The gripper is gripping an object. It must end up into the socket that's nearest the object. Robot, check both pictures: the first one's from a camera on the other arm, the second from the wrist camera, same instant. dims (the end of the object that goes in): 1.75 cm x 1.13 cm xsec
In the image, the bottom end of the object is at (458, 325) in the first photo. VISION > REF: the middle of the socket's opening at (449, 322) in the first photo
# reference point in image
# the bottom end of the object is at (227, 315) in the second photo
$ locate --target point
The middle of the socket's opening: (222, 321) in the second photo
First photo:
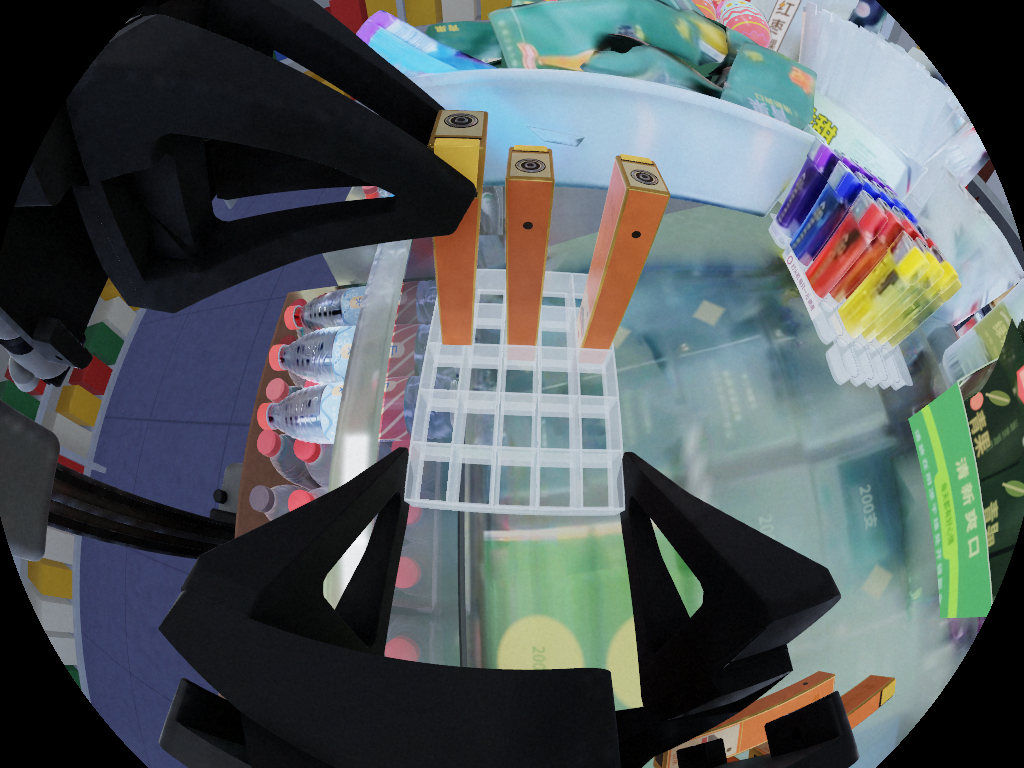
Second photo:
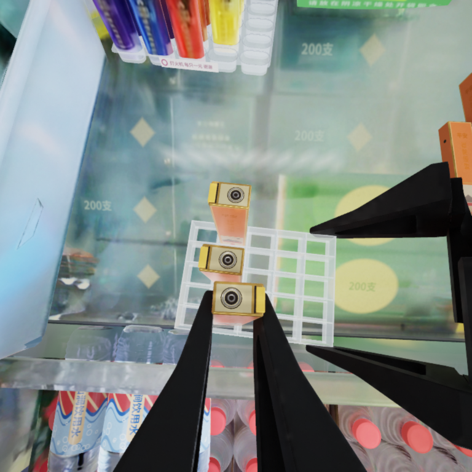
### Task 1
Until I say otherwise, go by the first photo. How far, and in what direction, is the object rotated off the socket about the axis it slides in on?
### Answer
4 degrees counterclockwise
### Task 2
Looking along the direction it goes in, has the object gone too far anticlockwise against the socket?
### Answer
Yes
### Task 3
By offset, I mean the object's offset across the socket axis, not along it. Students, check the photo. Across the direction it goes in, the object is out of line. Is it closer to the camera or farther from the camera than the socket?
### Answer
Closer
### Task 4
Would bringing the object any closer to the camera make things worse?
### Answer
Yes
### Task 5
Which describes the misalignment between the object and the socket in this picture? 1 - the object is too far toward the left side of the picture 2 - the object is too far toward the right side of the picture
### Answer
2
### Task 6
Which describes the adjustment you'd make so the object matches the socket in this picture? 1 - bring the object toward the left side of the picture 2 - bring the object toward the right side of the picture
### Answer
1
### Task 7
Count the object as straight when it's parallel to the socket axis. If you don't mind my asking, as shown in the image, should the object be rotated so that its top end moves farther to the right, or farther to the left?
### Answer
Its top end should move 5° farther to the left.
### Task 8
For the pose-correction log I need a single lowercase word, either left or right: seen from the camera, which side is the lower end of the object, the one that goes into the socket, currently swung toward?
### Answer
left
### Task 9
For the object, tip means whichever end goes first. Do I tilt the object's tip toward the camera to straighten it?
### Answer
Yes.
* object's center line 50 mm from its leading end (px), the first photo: (457, 228)
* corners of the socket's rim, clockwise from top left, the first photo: (436, 303), (468, 304), (463, 342), (429, 341)
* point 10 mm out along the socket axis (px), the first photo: (445, 306)
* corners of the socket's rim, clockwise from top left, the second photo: (209, 309), (238, 312), (236, 334), (206, 330)
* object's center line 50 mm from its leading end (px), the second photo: (232, 307)
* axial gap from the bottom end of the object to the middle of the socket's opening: 1.5 mm
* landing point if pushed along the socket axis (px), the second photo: (227, 315)
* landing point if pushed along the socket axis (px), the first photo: (458, 327)
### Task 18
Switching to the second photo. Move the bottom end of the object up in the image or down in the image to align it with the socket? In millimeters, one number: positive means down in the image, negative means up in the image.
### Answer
3.6
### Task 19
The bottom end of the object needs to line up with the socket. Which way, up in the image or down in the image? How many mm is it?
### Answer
down, 3.6 mm
